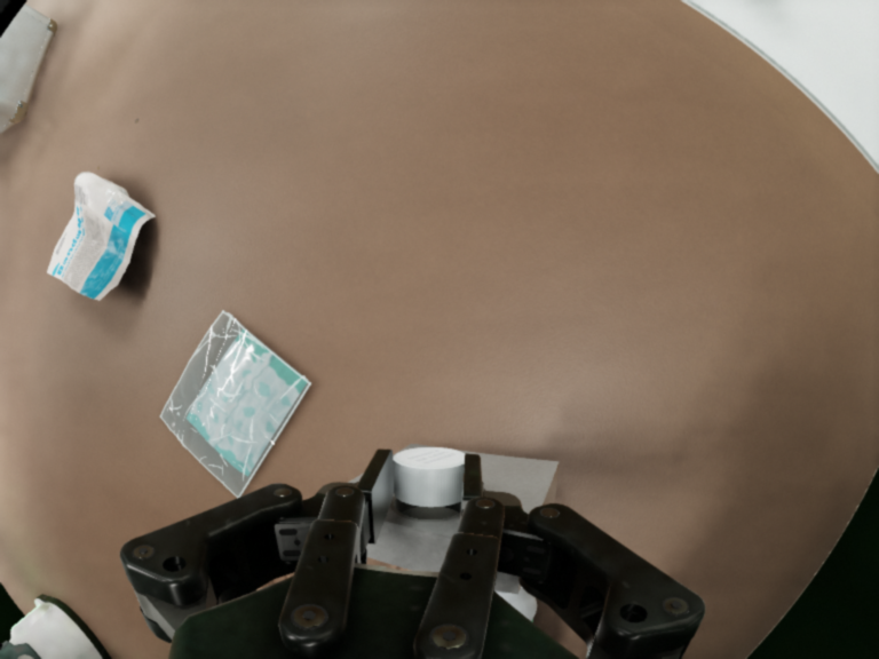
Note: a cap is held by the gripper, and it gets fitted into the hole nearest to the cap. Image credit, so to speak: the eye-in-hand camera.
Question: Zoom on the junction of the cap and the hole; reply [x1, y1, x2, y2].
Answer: [330, 440, 500, 610]
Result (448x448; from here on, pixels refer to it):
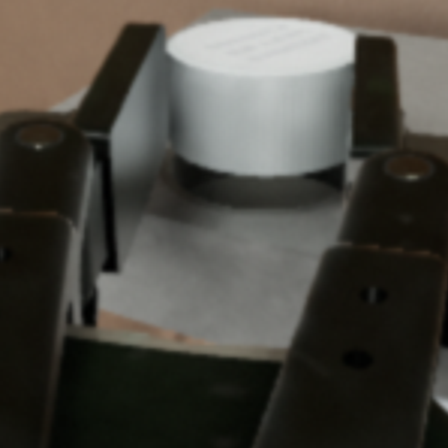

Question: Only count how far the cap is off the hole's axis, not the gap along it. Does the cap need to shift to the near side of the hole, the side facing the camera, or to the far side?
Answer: far

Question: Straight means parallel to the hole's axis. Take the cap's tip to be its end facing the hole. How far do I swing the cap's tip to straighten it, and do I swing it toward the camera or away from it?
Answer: 4.4°, away from the camera

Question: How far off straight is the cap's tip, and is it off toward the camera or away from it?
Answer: 4.4°, toward the camera

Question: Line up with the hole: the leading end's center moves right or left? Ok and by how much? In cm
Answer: Left, 0.04 cm

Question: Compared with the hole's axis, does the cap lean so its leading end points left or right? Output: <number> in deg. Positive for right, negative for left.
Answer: -0.1

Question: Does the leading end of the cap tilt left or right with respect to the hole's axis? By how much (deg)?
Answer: Left, 0.1°

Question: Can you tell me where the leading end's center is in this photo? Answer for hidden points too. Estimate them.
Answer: [266, 138]

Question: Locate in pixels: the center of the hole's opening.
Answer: [264, 164]

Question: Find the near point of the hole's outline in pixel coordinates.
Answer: [264, 210]

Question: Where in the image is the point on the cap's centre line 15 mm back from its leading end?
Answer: [266, 46]

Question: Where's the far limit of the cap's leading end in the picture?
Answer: [266, 106]

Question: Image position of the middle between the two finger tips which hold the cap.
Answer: [268, 90]

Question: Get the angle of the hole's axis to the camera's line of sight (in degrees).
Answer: 63.0°

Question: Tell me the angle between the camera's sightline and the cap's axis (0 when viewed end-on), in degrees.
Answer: 68.8°

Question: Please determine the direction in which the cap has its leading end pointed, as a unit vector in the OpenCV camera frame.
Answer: [0.00, 1.00, -0.03]

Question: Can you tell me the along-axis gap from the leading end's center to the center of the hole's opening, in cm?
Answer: 0.89 cm

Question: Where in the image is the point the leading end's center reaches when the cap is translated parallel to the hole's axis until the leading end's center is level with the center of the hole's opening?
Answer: [266, 188]
